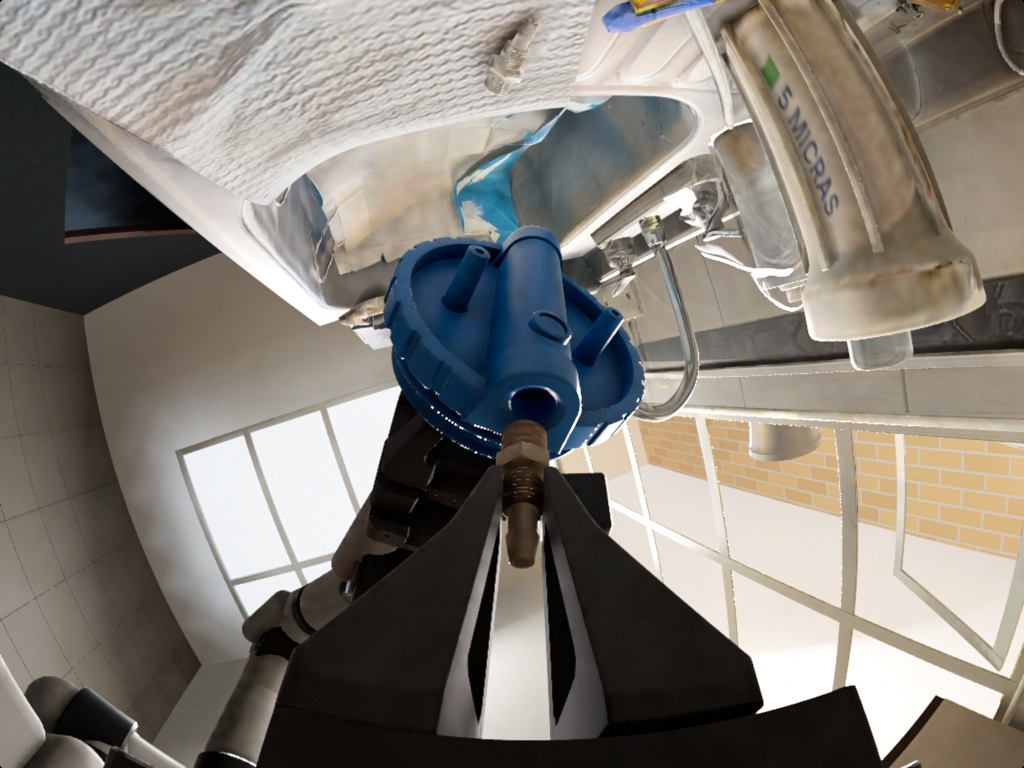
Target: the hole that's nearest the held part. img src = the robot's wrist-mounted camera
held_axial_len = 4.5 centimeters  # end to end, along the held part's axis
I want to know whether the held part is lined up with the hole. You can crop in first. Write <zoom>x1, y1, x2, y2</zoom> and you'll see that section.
<zoom>400, 290, 710, 600</zoom>
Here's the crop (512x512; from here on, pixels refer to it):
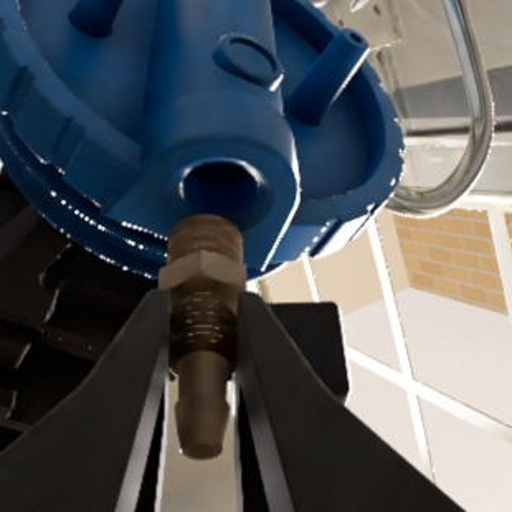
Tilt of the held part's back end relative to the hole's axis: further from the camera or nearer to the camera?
nearer
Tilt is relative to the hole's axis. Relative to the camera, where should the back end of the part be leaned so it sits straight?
Away from the camera
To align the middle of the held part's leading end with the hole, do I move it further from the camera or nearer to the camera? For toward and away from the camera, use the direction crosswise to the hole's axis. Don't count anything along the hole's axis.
nearer
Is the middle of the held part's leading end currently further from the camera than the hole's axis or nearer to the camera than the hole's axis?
further
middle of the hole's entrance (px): (219, 198)
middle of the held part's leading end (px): (205, 240)
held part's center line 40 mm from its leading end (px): (201, 424)
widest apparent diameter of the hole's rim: 99 px
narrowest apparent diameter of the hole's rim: 70 px
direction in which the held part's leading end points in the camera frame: [0.03, -0.57, 0.82]
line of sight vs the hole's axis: 45°
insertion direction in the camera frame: [0.03, -0.66, 0.75]
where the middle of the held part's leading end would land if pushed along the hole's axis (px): (205, 233)
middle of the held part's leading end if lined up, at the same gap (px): (219, 205)
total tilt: 7°
